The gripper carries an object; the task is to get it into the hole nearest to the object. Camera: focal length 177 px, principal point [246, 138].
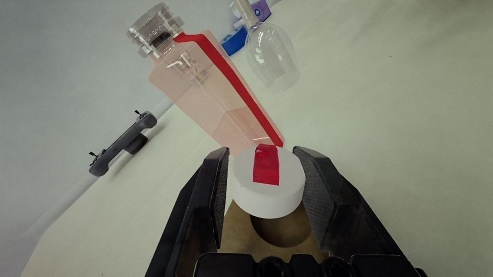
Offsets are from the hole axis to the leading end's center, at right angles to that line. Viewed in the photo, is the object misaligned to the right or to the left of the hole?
Left
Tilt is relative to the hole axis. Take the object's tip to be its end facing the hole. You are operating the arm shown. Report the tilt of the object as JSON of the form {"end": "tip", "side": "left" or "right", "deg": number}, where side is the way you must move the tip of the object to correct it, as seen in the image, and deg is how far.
{"end": "tip", "side": "right", "deg": 4}
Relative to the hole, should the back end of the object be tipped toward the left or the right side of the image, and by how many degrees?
Toward the left side, 4 degrees
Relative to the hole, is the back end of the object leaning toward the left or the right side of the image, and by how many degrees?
Toward the right side, 4 degrees
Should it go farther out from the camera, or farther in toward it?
Farther in toward the camera, 3.0 mm.
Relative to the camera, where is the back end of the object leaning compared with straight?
Away from the camera
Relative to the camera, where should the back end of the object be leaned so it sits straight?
Toward the camera
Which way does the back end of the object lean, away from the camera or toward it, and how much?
Away from the camera, 12 degrees.
